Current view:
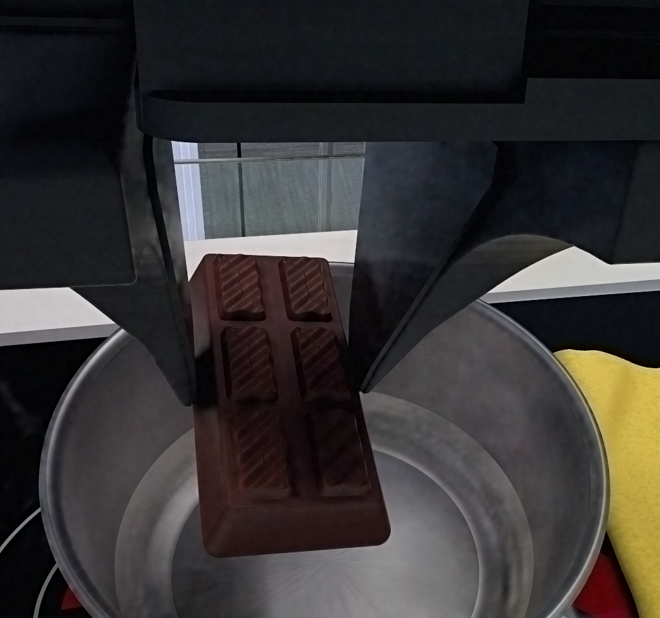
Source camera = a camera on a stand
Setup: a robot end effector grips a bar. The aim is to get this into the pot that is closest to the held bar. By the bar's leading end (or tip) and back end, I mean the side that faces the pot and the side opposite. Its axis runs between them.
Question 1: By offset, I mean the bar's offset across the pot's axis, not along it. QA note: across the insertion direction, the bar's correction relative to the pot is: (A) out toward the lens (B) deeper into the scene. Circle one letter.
A
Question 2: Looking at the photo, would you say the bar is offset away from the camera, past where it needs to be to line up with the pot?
Yes
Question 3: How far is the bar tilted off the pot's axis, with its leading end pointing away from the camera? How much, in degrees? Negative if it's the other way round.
3
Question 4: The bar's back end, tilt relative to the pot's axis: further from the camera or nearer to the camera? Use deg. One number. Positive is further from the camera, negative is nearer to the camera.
-3
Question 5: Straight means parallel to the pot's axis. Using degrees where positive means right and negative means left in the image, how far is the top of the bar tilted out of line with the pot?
8°
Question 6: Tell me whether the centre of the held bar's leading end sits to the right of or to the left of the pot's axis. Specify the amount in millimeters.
Left, 12 mm
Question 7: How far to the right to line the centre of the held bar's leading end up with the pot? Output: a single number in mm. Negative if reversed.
12
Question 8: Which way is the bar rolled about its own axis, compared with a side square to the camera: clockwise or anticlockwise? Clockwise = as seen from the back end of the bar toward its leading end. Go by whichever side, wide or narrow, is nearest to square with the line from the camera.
Anticlockwise
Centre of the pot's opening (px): (332, 433)
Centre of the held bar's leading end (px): (277, 402)
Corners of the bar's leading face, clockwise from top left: (183, 285), (332, 287), (392, 545), (202, 560)
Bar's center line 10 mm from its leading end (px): (283, 370)
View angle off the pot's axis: 42°
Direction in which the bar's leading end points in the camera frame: [-0.22, 0.72, 0.66]
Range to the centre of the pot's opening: 19.7 cm
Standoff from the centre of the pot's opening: 8 mm
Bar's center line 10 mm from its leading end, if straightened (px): (277, 368)
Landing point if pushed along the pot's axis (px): (278, 428)
